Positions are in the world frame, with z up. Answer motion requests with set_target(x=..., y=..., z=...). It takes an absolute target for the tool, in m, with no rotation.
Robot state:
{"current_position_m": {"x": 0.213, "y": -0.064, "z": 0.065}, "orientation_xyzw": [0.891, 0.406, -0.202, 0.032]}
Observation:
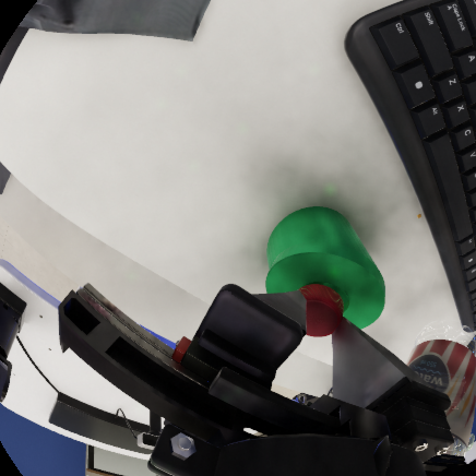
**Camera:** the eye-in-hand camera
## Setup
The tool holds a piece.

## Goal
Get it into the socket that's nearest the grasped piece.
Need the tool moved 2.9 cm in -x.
set_target(x=0.184, y=-0.064, z=0.065)
